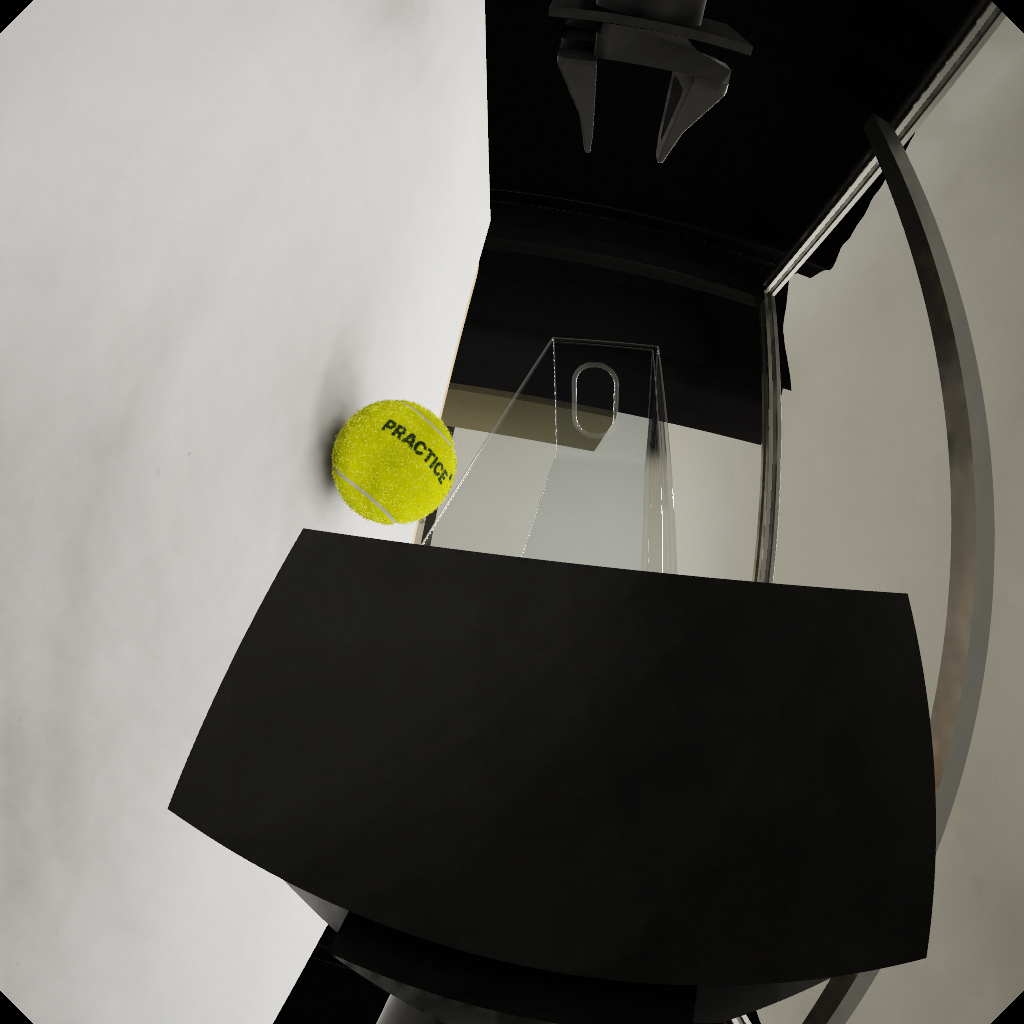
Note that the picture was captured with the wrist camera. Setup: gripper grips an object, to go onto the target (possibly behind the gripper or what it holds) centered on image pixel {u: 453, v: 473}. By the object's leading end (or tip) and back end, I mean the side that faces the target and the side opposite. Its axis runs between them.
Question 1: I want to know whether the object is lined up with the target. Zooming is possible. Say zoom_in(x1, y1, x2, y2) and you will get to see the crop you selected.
zoom_in(240, 240, 800, 800)
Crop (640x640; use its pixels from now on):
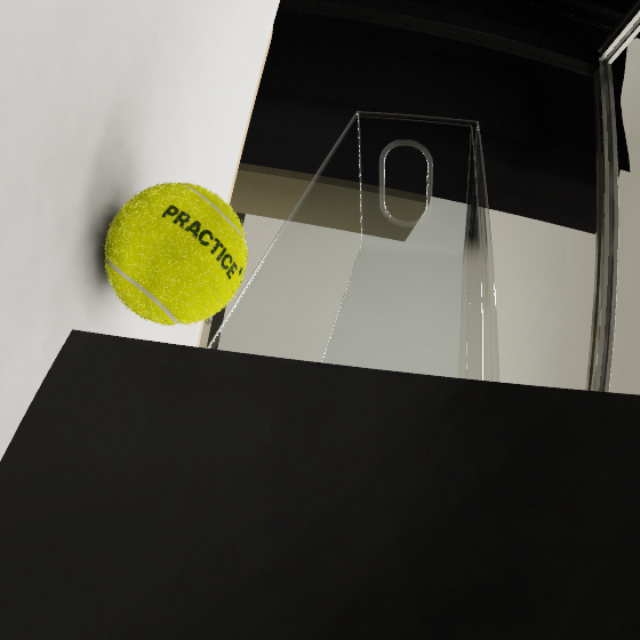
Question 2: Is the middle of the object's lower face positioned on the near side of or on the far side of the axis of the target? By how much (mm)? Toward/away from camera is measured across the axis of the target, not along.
Unclear from this view: probably between 7 mm to the near side and 8 mm to the far side. I'd look again from closer, or from another side.
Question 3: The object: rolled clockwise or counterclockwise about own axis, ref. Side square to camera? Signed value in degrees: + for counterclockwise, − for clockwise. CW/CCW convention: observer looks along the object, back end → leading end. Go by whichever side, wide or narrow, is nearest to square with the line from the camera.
33
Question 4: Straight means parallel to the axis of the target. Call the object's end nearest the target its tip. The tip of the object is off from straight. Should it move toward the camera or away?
toward
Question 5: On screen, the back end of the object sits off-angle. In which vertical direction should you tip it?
Down
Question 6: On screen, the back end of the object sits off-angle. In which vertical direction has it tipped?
Up
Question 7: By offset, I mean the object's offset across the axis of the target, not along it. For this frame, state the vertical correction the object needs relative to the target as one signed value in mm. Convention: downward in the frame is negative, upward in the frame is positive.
+2 mm
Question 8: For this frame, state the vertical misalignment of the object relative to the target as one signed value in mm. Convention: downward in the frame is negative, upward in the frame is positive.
-2 mm
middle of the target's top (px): x=243, y=266
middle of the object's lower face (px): x=314, y=284
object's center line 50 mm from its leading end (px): x=424, y=293
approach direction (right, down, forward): [-0.98, -0.18, 0.01]
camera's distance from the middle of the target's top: 25.1 cm
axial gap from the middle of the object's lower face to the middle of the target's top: 33 mm
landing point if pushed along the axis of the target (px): x=243, y=272
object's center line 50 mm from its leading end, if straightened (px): x=421, y=304
